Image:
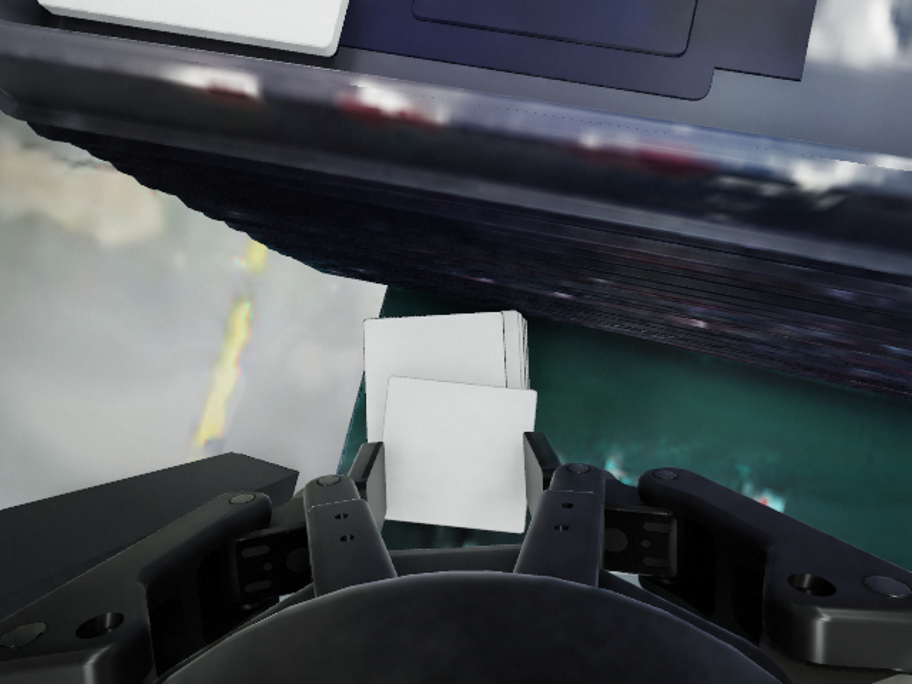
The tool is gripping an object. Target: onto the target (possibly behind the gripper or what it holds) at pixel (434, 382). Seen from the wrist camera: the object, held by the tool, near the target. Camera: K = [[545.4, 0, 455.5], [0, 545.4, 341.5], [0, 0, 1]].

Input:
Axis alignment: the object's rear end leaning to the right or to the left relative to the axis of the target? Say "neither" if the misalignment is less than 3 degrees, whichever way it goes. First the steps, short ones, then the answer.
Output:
Leading end at [455, 453]
10 mm back along its center line: [455, 457]
If it were straight, that would be at [451, 457]
The difference has a component of 4.0 px to the right
At about 3.28 px/mm, that's 4.0 / 3.28 = 1.2 mm
Its rear end leans asin(1.2 / 10) = 7° that way, so its leading end points to the left
So: right
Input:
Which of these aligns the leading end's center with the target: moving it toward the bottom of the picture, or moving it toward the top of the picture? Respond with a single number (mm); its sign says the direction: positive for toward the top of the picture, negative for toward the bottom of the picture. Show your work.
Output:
Leading end at [455, 453], target at [434, 382]
Gap along the axis ≈ 4.3 mm
Pushed straight on, it lands at [457, 451]
Its miss has a component of 68.7 px toward the bottom of the picture
Scale that way ≈ 3.05 px/mm
Offset = 68.7 / 3.05 = 22.5 mm
So: 22.5
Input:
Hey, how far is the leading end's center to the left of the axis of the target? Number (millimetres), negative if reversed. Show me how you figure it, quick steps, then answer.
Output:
Leading end at [455, 453], target at [434, 382]
Gap along the axis ≈ 4.3 mm
Pushed straight on, it lands at [457, 451]
Its miss has a component of 23.1 px to the right
Scale that way ≈ 3.0 px/mm
Offset = 23.1 / 3.0 = 7.7 mm
So: -7.7
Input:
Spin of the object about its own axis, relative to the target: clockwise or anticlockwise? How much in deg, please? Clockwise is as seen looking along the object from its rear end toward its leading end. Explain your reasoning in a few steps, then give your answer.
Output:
Across its leading end, its midline runs from [381, 445] to [530, 460]
Matched to the target, that would run from [381, 456] to [530, 449]
So it's rolled about 8° clockwise
So: clockwise, 8 degrees
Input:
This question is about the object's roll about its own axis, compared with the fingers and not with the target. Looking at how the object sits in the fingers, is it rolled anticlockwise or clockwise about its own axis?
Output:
clockwise
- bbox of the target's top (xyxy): [361, 309, 510, 453]
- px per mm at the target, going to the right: 3.0
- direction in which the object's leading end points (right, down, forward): [0.00, 0.05, 1.00]
